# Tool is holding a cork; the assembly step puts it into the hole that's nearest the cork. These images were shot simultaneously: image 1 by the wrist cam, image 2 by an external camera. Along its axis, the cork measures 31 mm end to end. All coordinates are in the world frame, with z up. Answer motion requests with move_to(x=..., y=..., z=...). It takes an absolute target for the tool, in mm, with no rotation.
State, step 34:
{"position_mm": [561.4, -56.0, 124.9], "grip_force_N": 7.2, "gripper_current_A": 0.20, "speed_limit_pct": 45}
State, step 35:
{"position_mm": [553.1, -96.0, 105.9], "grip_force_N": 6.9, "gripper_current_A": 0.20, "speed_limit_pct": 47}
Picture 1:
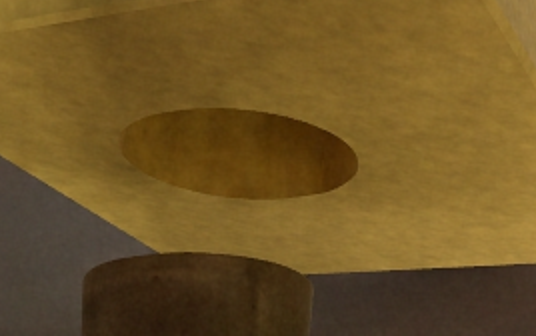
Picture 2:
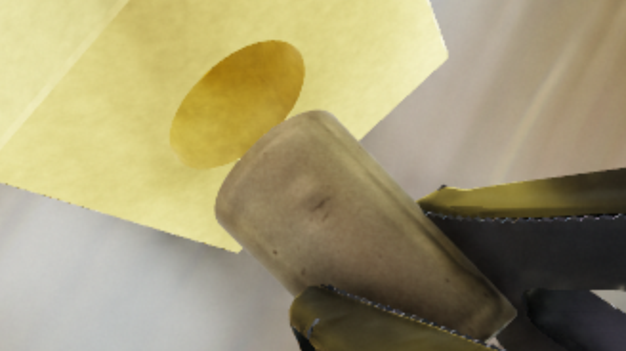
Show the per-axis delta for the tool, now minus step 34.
[-8.3, -40.0, -19.0]
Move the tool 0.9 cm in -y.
move_to(x=553.1, y=-105.0, z=105.9)
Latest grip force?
6.9 N
